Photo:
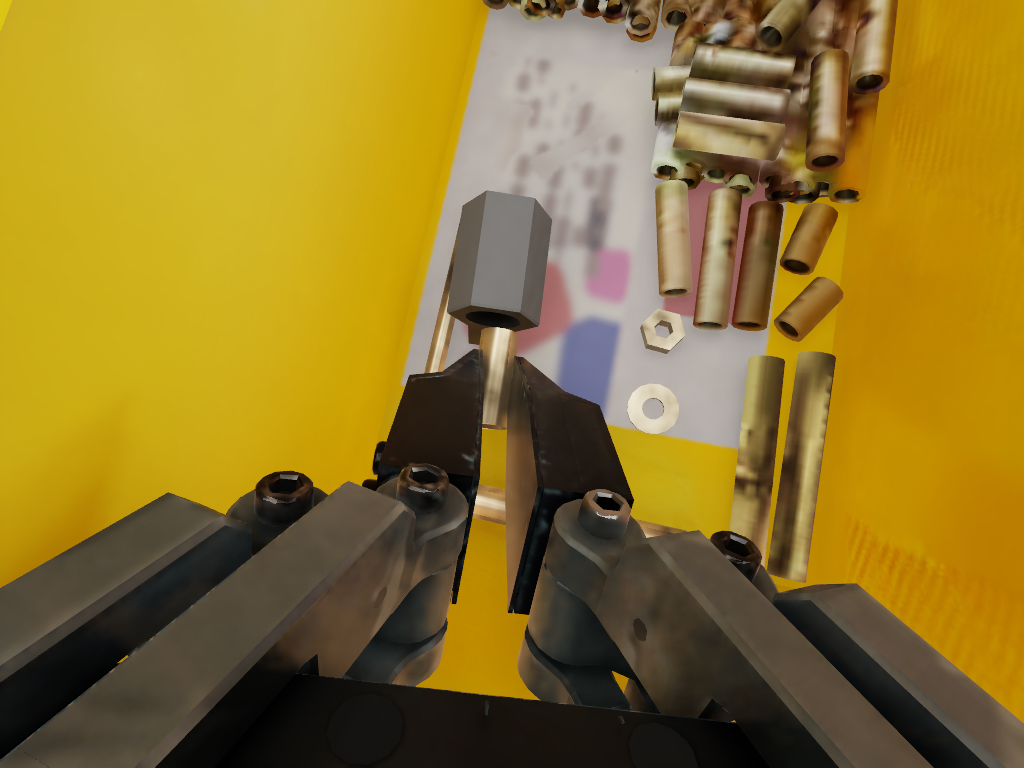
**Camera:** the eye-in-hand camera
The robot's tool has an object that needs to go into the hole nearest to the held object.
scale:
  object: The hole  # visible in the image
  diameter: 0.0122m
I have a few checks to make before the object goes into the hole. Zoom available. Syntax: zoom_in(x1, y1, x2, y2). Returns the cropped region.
zoom_in(420, 270, 610, 460)
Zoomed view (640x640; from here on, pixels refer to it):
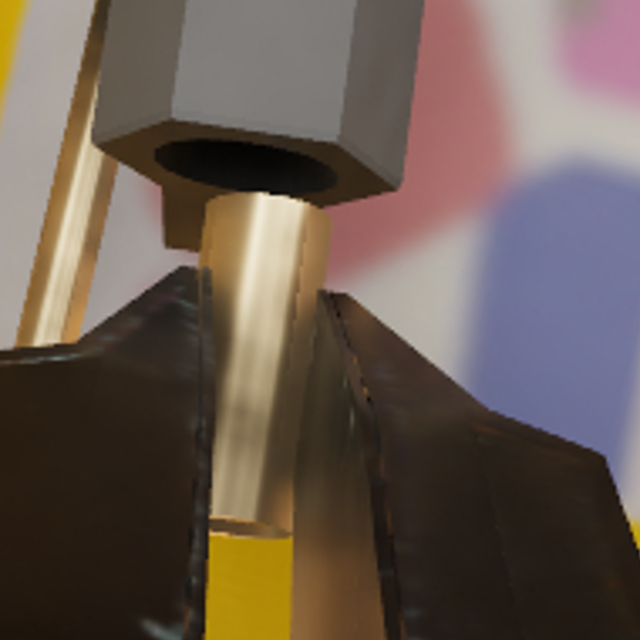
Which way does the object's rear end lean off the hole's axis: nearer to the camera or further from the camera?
nearer
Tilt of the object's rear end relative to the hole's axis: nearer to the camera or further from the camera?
nearer
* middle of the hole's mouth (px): (246, 168)
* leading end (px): (269, 215)
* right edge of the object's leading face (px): (333, 224)
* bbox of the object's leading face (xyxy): [206, 193, 332, 235]
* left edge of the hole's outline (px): (151, 155)
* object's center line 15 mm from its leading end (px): (238, 438)
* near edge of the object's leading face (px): (272, 194)
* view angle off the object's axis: 72 degrees
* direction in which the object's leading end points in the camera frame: [0.12, -0.97, 0.23]
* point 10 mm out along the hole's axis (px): (226, 316)
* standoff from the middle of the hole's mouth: 3 mm
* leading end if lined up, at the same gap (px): (240, 211)
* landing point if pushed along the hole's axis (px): (275, 171)
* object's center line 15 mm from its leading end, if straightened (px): (239, 441)
